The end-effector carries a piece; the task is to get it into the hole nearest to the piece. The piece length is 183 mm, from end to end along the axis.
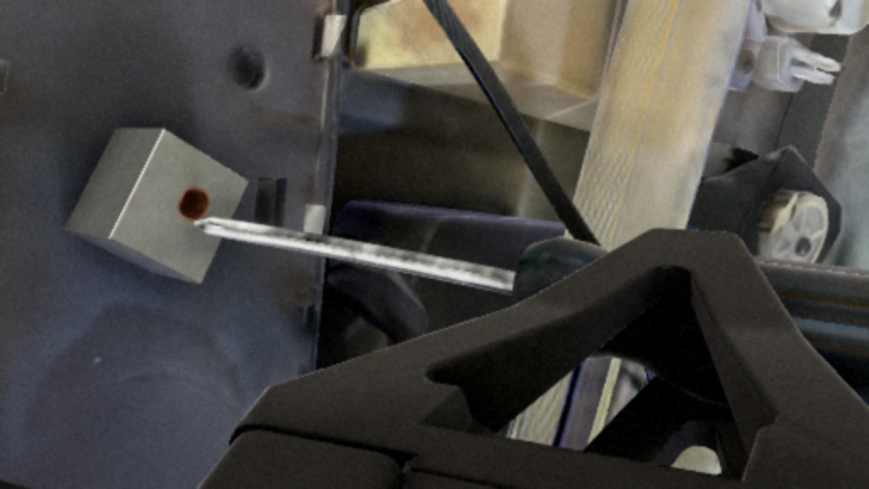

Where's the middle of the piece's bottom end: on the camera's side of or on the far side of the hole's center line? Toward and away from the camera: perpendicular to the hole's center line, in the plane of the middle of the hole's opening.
camera's side
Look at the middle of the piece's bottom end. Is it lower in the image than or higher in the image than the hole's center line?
lower
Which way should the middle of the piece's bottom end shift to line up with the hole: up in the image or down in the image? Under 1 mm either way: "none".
up
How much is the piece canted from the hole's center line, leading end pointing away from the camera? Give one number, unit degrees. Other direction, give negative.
-14
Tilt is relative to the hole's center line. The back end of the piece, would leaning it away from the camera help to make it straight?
No
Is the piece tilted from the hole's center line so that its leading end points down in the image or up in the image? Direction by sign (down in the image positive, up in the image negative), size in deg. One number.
-1
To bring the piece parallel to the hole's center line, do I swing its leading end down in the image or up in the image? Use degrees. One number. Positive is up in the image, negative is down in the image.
-1
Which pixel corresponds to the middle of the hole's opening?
(194, 204)
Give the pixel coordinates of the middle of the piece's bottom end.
(195, 223)
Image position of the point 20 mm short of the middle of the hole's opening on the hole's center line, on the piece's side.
(239, 209)
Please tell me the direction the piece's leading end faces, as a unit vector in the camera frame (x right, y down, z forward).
[-0.84, -0.13, 0.53]
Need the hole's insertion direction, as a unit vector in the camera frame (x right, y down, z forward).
[-0.69, -0.10, 0.71]
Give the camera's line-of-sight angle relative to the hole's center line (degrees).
29
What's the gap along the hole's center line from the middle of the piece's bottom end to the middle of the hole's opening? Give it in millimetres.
2.9 mm
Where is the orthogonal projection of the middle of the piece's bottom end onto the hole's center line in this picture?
(200, 204)
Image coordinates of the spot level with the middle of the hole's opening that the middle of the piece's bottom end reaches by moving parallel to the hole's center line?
(188, 222)
